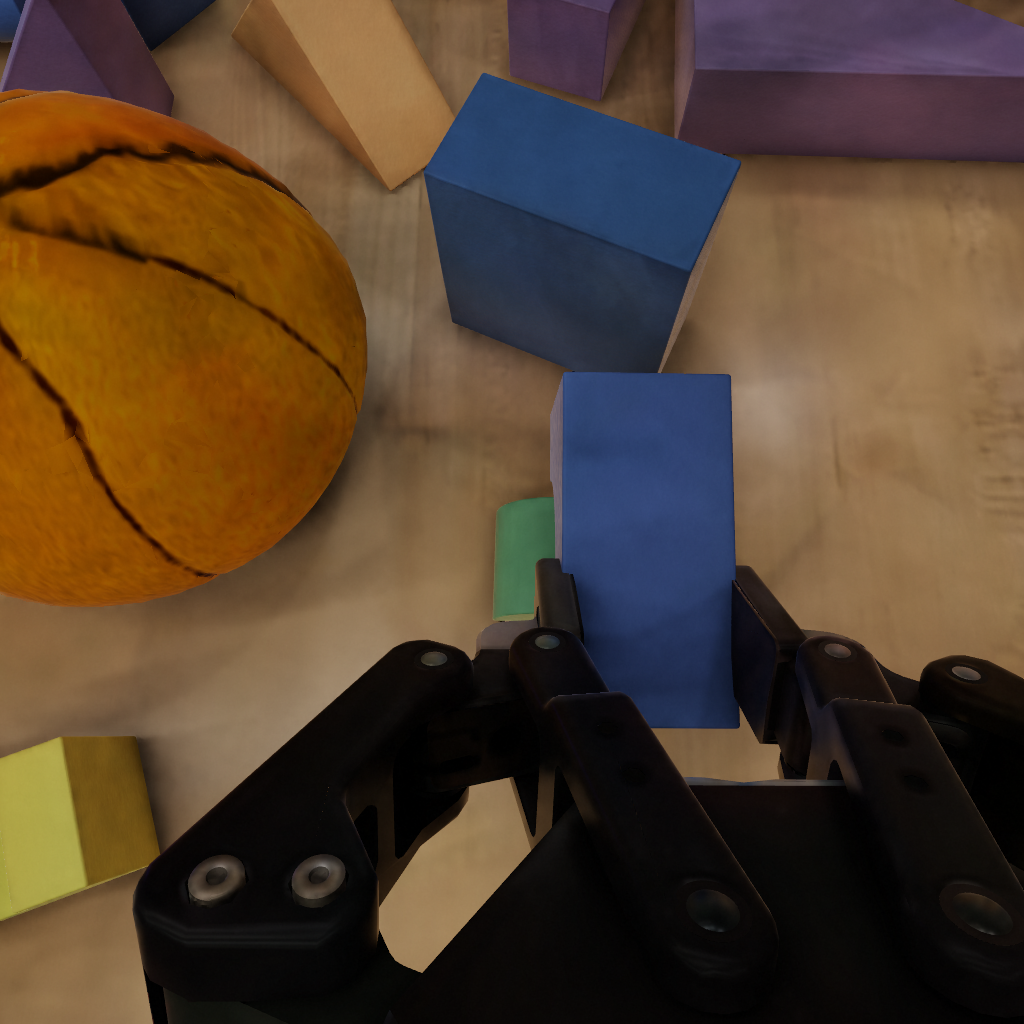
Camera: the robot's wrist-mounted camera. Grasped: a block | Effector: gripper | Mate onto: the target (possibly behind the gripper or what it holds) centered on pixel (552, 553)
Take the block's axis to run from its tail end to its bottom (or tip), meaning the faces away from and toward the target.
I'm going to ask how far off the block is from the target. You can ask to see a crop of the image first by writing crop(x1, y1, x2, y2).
crop(520, 420, 920, 820)
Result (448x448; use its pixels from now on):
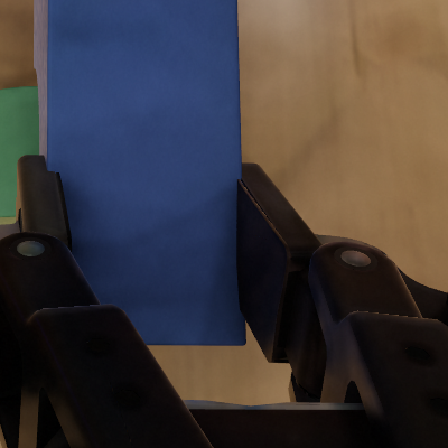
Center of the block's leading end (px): x=111, y=151
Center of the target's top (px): x=36, y=149
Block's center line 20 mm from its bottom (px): x=127, y=146
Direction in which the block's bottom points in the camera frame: [-0.03, 0.11, 0.99]
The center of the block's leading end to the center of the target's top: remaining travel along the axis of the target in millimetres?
Unclear when looking along the axis: probably 10 to 33 mm. A look from the side would settle it.
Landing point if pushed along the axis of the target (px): x=100, y=173
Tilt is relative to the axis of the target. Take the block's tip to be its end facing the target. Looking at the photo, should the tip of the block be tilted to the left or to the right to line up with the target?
To the right.
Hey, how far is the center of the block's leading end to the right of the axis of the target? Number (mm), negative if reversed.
16.7
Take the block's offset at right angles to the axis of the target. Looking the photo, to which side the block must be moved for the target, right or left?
Left
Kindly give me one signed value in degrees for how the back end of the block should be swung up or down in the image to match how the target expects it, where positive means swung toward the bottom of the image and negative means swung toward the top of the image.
-10.5°
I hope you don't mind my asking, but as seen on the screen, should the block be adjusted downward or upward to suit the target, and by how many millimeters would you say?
Upward, 6.6 mm
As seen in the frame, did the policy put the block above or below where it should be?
Below
